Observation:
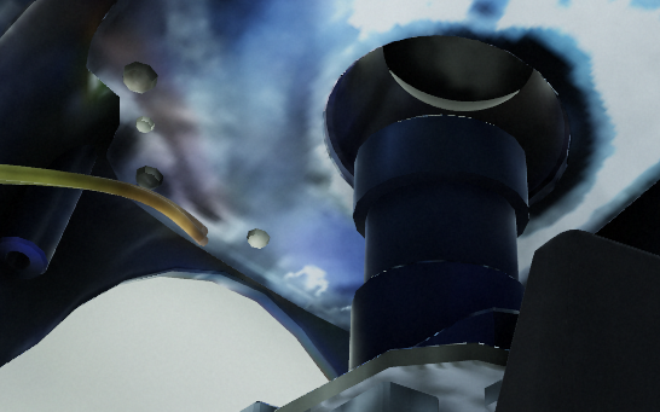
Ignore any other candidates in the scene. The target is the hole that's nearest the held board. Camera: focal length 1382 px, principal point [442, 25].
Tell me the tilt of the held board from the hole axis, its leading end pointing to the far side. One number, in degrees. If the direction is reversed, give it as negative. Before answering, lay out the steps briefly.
If it were straight, the held board would be seen about 41° from end-on
It's seen about 57° from end-on
Its tail end leans 57 - 41 = 16° to the far side, so its leading end points to the near side
Final answer: -16
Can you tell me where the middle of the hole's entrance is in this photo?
[446, 136]
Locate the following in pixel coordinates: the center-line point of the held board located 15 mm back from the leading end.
[441, 303]
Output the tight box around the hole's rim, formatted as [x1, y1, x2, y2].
[323, 36, 569, 226]
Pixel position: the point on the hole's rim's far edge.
[432, 225]
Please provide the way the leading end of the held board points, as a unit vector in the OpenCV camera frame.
[-0.01, -0.78, 0.63]
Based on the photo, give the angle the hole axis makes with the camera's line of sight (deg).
40°
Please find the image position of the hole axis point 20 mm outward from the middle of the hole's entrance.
[423, 288]
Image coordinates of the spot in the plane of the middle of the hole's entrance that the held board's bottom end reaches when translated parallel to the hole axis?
[444, 137]
